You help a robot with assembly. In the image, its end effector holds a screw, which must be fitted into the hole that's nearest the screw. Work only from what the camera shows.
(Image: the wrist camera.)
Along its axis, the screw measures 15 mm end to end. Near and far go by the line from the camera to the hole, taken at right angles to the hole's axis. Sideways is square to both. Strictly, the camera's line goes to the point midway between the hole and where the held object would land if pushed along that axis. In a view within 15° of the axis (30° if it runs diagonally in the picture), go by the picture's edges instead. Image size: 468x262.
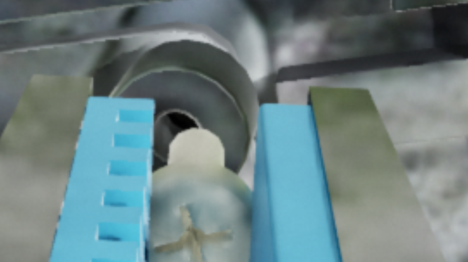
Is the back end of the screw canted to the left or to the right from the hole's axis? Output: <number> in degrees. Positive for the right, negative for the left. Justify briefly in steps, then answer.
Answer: Leading end at (196, 152)
10 mm back along its center line: (194, 207)
If it were straight, that would be at (173, 208)
The difference has a component of 18.7 px to the right
At about 15.51 px/mm, that's 18.7 / 15.51 = 1.2 mm
Its back end leans asin(1.2 / 10) = 7° that way, so its leading end points to the left
Answer: 7

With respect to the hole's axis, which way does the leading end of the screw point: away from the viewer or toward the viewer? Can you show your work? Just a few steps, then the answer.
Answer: Leading end at (196, 152)
10 mm back along its center line: (194, 207)
If it were straight, that would be at (173, 208)
The difference has a component of 8.1 px toward the viewer
At about 14.03 px/mm, that's 8.1 / 14.03 = 0.6 mm
Its back end leans asin(0.6 / 10) = 3° that way, so its leading end points away from the viewer
Answer: Away

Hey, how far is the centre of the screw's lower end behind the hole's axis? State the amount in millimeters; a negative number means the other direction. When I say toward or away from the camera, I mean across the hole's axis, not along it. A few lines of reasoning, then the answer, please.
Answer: Leading end at (196, 152), hole at (176, 137)
Gap along the axis ≈ 12.2 mm
Pushed straight in, it lands at (219, 96)
Its miss has a component of 54.9 px toward the viewer
Scale that way ≈ 11.79 px/mm
Offset = 54.9 / 11.79 = 4.7 mm
Answer: -4.7
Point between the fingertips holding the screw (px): (193, 215)
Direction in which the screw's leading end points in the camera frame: [0.02, -0.44, 0.90]
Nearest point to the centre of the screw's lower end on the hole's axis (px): (148, 196)
